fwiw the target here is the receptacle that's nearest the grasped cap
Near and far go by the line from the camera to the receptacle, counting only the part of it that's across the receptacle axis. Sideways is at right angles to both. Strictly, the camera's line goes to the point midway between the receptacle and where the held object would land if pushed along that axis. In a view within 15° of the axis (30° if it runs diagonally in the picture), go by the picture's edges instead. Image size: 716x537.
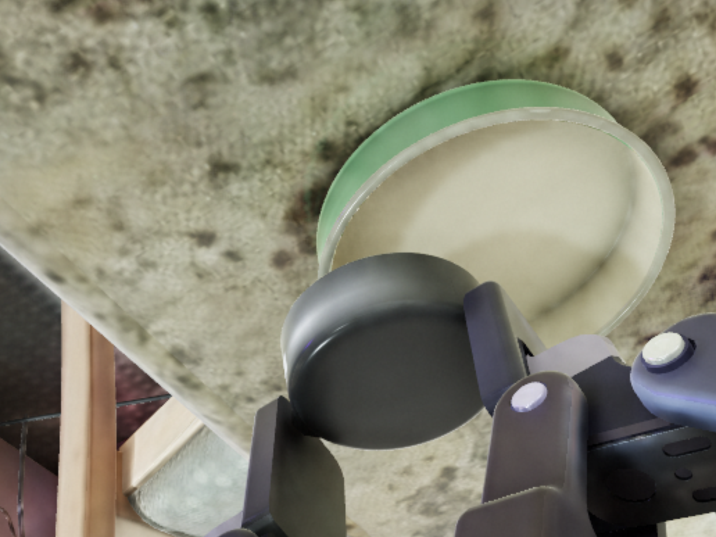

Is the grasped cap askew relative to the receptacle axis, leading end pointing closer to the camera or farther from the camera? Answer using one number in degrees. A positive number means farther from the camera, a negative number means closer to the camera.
-1
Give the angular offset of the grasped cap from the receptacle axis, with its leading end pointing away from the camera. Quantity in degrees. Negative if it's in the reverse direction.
-1
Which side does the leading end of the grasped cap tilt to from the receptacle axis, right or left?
right
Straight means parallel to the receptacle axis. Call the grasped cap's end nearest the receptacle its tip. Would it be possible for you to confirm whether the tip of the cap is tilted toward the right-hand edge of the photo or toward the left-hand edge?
It is tilted toward the right-hand edge.
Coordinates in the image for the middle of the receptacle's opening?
[498, 269]
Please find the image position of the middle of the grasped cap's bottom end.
[385, 330]
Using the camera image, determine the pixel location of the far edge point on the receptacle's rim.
[531, 373]
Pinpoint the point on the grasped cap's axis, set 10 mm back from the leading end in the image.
[395, 369]
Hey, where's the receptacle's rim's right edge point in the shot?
[666, 206]
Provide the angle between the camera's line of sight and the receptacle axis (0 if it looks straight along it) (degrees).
46
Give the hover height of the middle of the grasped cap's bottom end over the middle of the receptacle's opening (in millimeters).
12.5
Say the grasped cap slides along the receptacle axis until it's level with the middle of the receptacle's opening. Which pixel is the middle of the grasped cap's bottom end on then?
[371, 286]
